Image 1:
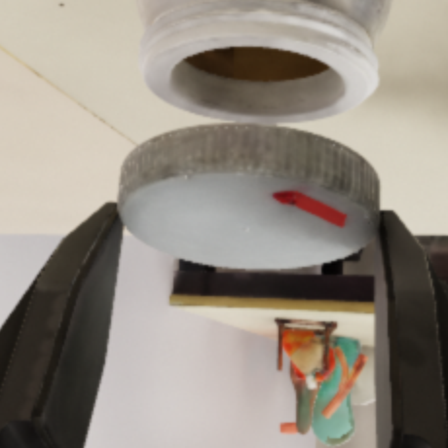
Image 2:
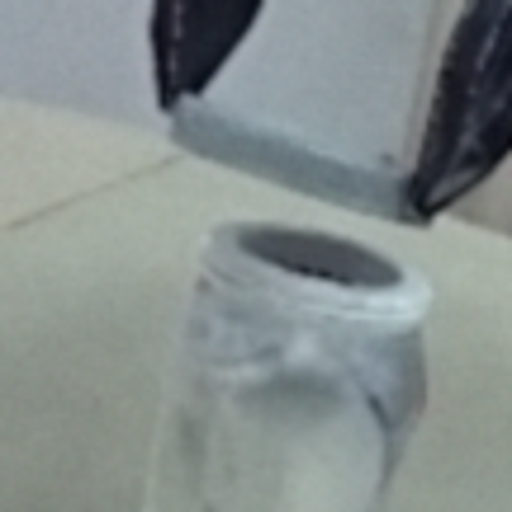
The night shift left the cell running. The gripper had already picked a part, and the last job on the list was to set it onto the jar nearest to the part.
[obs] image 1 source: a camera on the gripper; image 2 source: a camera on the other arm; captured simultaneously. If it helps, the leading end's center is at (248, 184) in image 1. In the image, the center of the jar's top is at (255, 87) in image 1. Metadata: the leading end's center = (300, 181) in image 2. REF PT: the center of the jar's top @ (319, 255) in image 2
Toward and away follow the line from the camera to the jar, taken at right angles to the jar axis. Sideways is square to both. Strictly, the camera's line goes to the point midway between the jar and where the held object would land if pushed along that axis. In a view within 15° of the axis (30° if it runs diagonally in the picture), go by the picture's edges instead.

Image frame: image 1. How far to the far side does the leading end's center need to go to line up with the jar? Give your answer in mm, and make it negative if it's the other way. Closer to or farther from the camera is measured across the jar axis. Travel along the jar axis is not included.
-11.4
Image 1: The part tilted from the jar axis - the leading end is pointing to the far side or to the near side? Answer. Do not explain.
far side
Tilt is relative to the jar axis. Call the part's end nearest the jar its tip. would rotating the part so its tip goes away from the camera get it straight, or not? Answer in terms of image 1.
no
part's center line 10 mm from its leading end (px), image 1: (245, 231)
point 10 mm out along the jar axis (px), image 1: (251, 137)
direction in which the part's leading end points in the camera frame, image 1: [0.08, -0.89, 0.45]
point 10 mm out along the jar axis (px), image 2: (329, 208)
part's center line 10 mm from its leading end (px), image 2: (315, 132)
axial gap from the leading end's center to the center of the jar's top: 16.2 mm
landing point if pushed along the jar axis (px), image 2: (285, 260)
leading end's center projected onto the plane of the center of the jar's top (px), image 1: (254, 107)
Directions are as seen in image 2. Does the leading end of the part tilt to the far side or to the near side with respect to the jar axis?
near side
